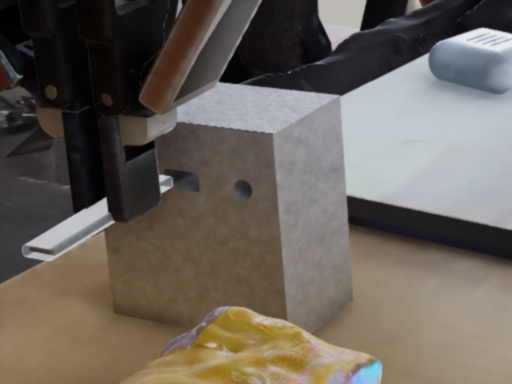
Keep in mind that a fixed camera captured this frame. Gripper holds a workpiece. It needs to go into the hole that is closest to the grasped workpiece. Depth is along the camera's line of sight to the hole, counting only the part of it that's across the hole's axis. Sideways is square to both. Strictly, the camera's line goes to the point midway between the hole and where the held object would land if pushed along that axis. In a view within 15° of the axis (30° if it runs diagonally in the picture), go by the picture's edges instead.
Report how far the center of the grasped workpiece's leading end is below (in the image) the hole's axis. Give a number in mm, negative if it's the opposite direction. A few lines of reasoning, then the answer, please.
Leading end at (159, 179), hole at (181, 180)
Gap along the axis ≈ 11.0 mm
Pushed straight in, it lands at (177, 169)
Its miss has a component of 12.0 px up in the image
Scale that way ≈ 2.83 px/mm
Offset = 12.0 / 2.83 = 4.2 mm
Answer: -4.2
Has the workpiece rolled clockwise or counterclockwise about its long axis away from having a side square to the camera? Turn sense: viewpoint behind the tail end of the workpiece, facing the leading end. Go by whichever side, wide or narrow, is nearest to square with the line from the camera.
Clockwise
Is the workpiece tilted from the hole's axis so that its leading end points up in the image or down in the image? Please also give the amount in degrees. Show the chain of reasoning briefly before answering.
Leading end at (159, 179)
50 mm back along its center line: (72, 231)
If it were straight, that would be at (70, 229)
The difference has a component of 2.9 px down in the image
At about 3.08 px/mm, that's 2.9 / 3.08 = 0.9 mm
Its tail end leans asin(0.9 / 50) = 1° that way, so its leading end points up in the image
Answer: Up, 1 deg
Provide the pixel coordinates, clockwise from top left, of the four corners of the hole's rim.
(163, 168), (198, 173), (200, 192), (165, 187)
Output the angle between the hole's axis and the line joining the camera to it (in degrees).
41 deg
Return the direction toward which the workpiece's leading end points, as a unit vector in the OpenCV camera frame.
[0.52, -0.35, 0.78]
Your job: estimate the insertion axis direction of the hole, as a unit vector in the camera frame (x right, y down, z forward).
[0.53, -0.33, 0.78]
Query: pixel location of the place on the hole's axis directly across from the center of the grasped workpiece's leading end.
(163, 190)
